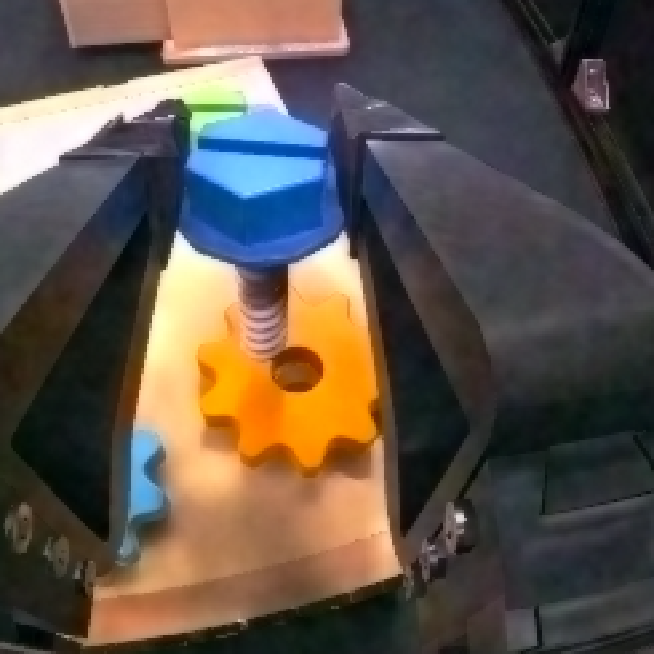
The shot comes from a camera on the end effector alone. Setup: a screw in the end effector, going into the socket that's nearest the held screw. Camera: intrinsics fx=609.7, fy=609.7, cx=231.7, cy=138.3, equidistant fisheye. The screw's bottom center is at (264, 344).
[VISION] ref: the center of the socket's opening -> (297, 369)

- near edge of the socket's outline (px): (296, 393)
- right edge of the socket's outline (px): (323, 369)
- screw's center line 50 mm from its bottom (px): (259, 186)
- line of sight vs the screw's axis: 36°
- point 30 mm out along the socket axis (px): (300, 310)
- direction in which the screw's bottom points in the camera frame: [0.05, 0.82, 0.57]
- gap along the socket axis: 11 mm
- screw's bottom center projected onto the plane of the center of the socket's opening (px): (264, 363)
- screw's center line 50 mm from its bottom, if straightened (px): (259, 213)
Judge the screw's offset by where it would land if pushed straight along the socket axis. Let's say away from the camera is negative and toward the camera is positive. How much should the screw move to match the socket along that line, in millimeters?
+2 mm
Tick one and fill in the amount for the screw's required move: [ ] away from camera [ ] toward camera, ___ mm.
Toward camera, 2 mm
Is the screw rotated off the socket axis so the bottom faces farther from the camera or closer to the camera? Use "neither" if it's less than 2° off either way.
closer
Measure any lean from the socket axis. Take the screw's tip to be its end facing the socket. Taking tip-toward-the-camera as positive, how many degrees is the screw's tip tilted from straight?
8 degrees
